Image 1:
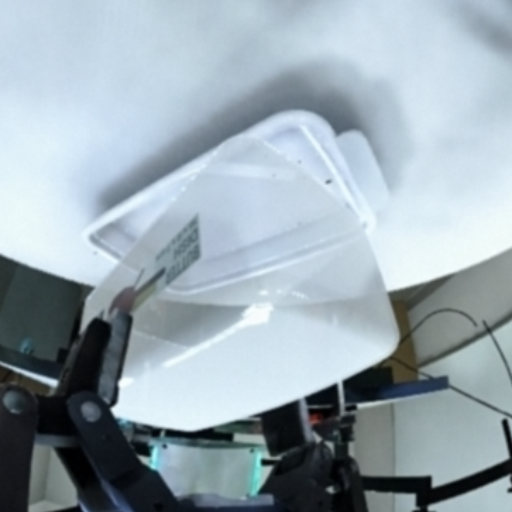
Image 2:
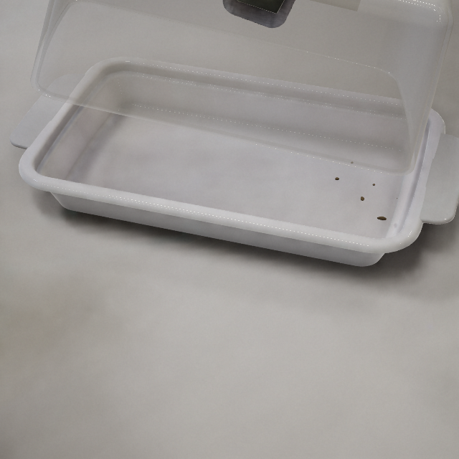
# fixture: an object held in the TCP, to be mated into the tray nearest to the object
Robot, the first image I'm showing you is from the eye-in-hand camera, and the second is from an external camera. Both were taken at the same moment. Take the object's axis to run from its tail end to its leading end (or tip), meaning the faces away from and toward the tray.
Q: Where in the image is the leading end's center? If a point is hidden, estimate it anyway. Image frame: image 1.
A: [209, 279]

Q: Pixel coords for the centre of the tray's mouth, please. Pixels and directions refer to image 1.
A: [220, 238]

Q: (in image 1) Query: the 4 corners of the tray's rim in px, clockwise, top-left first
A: [80, 239], [308, 114], [374, 231], [178, 294]

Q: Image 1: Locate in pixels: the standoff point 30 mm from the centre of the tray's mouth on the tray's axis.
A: [217, 288]

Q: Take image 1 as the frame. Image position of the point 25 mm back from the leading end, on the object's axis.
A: [210, 320]

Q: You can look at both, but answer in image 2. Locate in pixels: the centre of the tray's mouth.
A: [237, 139]

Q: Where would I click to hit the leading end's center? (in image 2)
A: [230, 82]

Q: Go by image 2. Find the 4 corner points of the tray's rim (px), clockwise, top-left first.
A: [106, 57], [438, 110], [402, 243], [19, 171]

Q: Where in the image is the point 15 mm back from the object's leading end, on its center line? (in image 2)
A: [238, 48]

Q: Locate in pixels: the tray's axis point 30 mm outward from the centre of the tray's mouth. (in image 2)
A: [237, 75]

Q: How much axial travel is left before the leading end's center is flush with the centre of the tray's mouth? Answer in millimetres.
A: 25 mm

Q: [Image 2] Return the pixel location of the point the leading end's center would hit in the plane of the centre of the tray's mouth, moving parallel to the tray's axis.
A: [229, 134]

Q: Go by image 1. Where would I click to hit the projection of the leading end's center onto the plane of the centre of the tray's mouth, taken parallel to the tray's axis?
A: [212, 238]

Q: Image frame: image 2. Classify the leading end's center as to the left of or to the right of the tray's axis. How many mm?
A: Left, 3 mm

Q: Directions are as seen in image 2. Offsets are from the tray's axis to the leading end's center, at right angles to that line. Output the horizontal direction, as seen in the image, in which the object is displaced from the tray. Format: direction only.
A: left

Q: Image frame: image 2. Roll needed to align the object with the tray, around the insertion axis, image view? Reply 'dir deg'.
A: cw 13

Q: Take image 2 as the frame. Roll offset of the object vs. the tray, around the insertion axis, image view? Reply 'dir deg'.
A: ccw 13

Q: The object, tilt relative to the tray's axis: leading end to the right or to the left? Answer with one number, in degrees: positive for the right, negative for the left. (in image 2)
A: -13

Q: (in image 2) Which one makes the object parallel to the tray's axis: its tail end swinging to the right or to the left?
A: Left

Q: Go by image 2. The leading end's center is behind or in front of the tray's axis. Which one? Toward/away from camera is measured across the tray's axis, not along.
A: Behind

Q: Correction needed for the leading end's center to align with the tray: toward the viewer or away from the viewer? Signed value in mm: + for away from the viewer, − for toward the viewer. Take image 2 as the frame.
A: -3

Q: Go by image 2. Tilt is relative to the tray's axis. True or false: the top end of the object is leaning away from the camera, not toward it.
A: True

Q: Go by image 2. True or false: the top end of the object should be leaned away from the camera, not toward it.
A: False

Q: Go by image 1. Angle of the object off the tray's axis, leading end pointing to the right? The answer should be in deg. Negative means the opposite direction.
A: -4

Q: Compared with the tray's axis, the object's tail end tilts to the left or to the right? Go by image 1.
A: Right

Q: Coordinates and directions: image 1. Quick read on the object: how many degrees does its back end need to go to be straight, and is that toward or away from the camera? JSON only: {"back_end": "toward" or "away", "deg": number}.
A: {"back_end": "away", "deg": 13}

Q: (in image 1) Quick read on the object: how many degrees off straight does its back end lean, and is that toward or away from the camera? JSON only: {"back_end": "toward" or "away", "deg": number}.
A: {"back_end": "toward", "deg": 13}
